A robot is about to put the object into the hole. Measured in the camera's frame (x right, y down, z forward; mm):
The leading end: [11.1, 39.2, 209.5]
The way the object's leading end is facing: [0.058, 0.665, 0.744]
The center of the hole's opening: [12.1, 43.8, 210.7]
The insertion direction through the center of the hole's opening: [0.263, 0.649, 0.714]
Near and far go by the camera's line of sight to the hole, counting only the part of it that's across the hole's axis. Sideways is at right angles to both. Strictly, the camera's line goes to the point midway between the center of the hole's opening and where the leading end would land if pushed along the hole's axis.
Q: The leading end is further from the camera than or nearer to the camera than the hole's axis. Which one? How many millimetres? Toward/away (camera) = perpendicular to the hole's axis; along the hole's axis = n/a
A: 2.4 mm further

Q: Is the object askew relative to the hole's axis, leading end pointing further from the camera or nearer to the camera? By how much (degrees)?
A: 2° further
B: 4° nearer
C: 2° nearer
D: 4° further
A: D

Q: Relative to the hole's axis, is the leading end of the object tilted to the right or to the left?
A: left
